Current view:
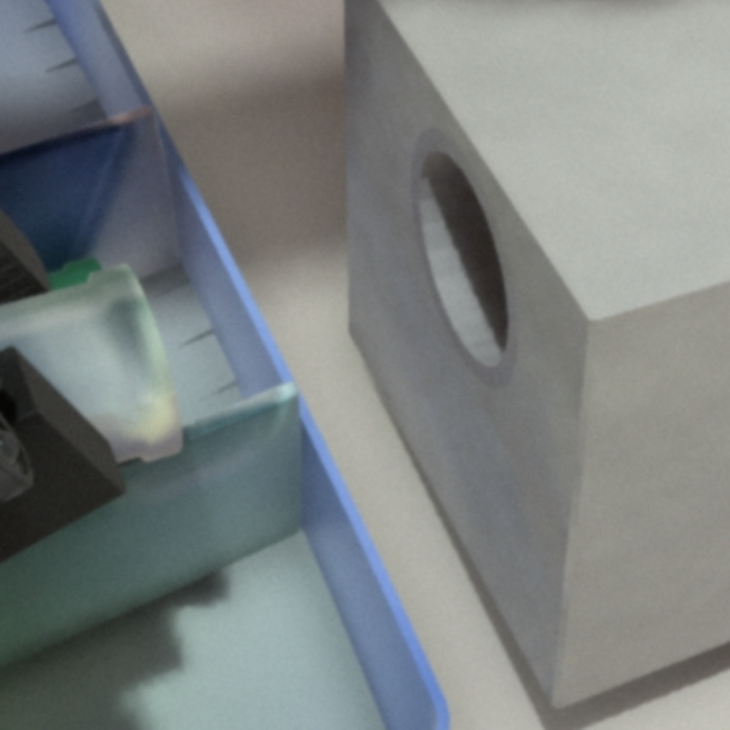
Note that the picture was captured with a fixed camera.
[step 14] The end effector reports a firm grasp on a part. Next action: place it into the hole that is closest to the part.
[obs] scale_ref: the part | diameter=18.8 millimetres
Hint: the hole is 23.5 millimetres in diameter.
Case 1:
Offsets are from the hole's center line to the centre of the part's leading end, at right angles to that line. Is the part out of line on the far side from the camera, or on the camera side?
On the camera side, 3.6 mm.

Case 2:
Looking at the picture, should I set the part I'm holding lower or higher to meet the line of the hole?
higher
